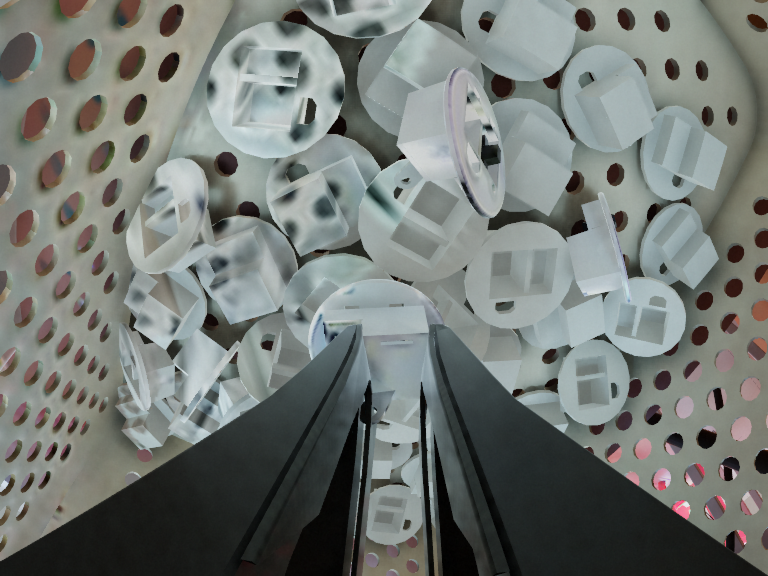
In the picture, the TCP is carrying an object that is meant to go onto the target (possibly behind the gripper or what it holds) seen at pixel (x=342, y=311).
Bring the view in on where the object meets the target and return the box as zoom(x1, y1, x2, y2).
zoom(190, 150, 520, 480)
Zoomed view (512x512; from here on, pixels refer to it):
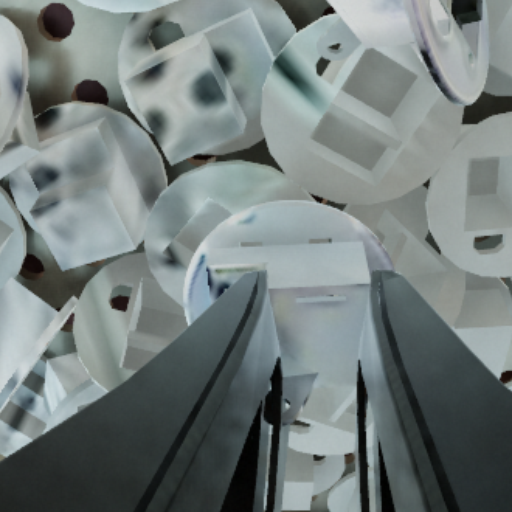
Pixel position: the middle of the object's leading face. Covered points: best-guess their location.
(291, 297)
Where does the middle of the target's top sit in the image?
(236, 250)
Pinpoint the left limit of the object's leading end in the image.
(186, 292)
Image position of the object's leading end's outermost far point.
(286, 381)
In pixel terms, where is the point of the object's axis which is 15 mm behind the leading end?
(292, 349)
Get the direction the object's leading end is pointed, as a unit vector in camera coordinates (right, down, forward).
[-0.03, -0.35, 0.94]
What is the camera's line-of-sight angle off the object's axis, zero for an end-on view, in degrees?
29
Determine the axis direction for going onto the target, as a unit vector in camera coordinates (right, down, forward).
[-0.04, -0.47, 0.88]
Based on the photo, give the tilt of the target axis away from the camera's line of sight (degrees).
32
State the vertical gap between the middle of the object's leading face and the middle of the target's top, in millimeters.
14.2
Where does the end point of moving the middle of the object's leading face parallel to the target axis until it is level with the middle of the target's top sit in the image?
(289, 250)
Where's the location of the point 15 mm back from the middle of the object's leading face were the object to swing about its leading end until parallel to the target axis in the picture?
(293, 360)
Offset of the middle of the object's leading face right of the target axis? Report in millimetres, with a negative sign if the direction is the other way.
9.5
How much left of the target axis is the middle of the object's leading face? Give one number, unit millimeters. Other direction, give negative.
-9.5
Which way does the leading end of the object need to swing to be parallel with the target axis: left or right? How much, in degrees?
1° left
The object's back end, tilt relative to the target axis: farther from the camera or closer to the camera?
Closer
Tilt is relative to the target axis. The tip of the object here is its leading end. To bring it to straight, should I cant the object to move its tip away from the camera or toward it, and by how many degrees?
Tip toward the camera, 8°
